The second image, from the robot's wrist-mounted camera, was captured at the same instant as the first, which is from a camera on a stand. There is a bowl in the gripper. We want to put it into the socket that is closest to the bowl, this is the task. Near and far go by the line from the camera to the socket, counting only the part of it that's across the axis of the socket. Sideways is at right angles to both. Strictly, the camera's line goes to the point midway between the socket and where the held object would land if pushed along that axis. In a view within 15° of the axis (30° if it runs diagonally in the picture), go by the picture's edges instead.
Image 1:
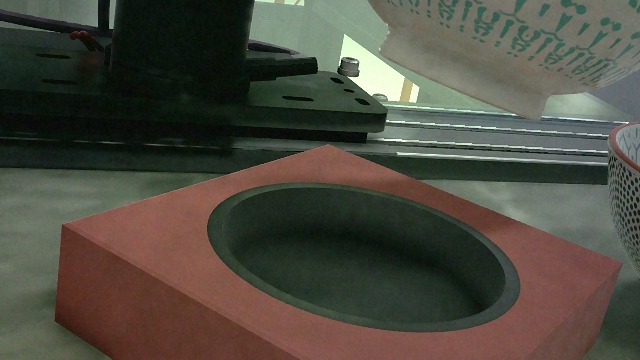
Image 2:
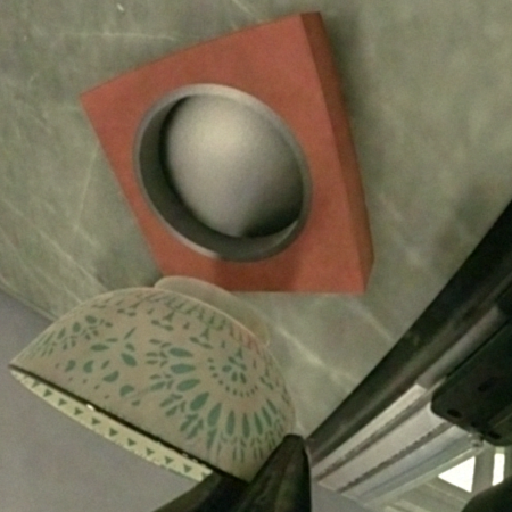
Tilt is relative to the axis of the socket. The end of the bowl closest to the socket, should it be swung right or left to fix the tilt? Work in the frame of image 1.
It should be swung right.

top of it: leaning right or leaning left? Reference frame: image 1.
right

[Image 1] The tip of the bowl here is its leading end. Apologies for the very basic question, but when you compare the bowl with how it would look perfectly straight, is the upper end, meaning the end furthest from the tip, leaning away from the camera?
Yes

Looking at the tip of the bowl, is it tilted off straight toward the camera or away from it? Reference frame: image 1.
Toward

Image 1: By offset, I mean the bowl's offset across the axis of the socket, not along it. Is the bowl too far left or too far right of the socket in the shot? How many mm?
Right, 16.0 mm

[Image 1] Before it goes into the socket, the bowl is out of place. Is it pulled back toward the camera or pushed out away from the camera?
Pushed out

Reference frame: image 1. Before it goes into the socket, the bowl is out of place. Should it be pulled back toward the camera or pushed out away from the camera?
Pulled back
